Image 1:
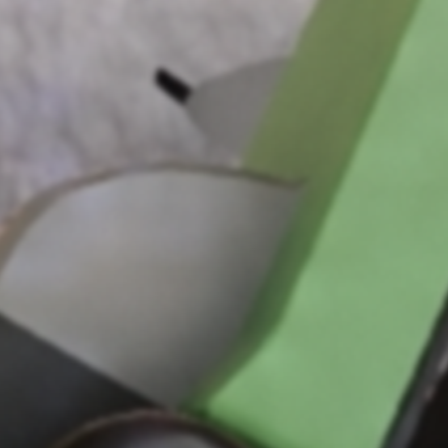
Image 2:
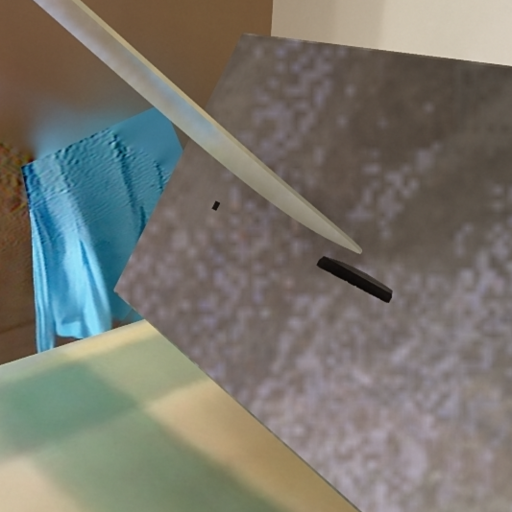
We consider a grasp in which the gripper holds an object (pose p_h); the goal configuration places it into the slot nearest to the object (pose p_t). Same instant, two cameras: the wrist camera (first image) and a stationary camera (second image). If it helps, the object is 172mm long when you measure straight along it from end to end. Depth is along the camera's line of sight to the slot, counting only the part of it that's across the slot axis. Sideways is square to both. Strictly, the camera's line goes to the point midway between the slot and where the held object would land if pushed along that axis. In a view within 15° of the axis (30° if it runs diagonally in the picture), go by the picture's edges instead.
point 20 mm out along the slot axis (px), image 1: (289, 83)
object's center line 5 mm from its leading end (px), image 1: (237, 140)
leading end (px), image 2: (345, 246)
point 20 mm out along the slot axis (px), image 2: (263, 226)
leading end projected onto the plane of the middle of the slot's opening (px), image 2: (357, 253)
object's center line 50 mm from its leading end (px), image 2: (63, 33)
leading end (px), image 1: (224, 146)
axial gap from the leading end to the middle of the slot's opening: 3 mm

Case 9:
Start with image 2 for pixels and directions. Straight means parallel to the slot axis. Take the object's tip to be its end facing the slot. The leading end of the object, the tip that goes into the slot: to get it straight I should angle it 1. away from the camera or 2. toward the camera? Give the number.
2

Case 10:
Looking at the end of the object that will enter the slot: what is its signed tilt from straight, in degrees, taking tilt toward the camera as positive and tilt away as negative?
-3°

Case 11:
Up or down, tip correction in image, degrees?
Up 4°

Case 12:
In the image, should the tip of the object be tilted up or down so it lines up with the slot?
up

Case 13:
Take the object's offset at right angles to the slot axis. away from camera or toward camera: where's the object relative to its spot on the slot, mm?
away from camera, 2 mm

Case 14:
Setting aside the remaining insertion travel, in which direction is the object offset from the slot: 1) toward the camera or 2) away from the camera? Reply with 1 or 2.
2
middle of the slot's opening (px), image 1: (216, 116)
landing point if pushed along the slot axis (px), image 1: (214, 150)

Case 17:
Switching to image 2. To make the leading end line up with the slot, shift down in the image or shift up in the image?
down

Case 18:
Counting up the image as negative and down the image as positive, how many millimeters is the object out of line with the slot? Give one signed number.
-3 mm
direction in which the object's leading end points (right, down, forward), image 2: [0.61, 0.31, 0.73]
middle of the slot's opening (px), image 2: (353, 276)
